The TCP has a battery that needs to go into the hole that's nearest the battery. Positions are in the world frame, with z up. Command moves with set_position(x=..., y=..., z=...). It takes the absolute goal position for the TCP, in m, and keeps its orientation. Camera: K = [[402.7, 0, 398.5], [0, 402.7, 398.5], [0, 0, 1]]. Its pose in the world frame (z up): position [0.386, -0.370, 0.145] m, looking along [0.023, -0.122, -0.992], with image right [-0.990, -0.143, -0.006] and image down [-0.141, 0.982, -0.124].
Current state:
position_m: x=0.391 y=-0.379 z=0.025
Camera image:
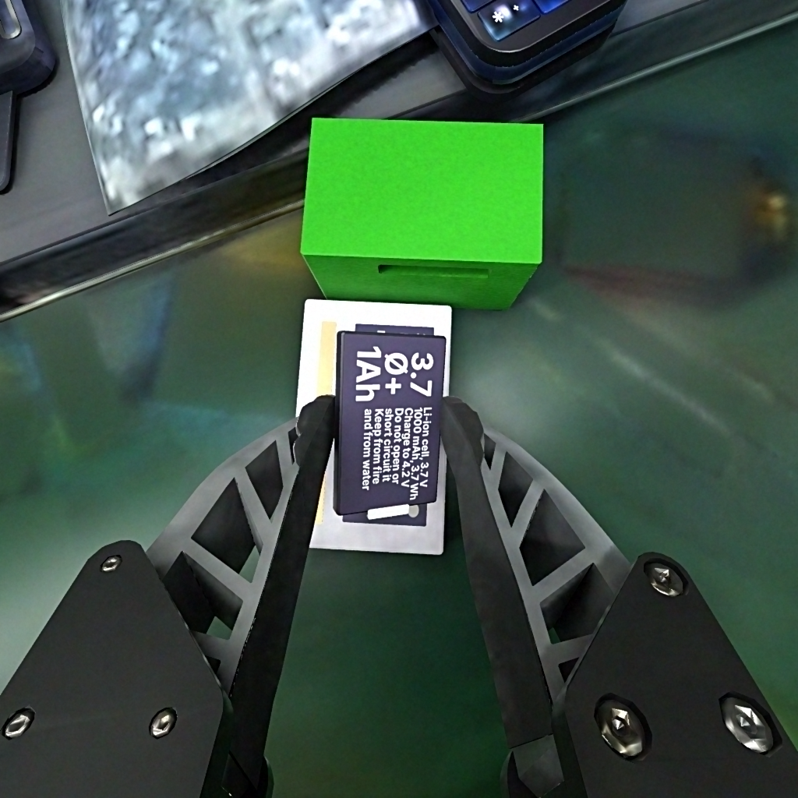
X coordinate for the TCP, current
0.391 m
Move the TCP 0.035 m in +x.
set_position(x=0.426, y=-0.379, z=0.025)
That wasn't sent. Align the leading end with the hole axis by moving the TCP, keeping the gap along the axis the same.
set_position(x=0.380, y=-0.380, z=0.021)
